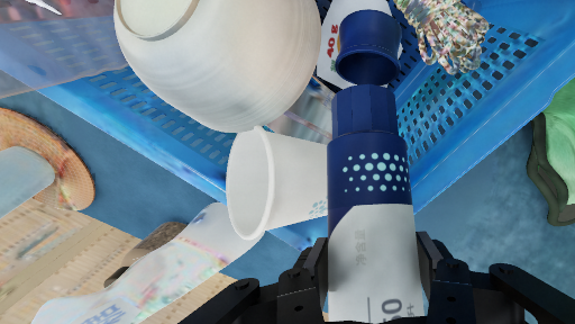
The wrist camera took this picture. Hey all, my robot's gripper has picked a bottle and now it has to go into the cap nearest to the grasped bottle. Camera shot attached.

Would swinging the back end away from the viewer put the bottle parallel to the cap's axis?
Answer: Yes
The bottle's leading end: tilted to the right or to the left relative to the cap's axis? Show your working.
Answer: Leading end at [363, 101]
50 mm back along its center line: [368, 176]
If it were straight, that would be at [357, 177]
The difference has a component of 10.2 px to the right
At about 1.66 px/mm, that's 10.2 / 1.66 = 6.1 mm
Its back end leans asin(6.1 / 50) = 7° that way, so its leading end points to the left
Final answer: Left
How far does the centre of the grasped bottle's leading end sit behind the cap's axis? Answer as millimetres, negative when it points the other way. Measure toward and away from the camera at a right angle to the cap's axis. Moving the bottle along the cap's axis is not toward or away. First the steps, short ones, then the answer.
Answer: Leading end at [363, 101], cap at [367, 70]
Gap along the axis ≈ 31.1 mm
Pushed straight in, it lands at [367, 59]
Its miss has a component of 11.1 px toward the viewer
Scale that way ≈ 0.81 px/mm
Offset = 11.1 / 0.81 = 13.7 mm
Final answer: -13.7
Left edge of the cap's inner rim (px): [337, 68]
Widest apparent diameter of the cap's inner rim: 59 px
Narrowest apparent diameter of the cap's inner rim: 33 px
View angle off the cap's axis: 58°
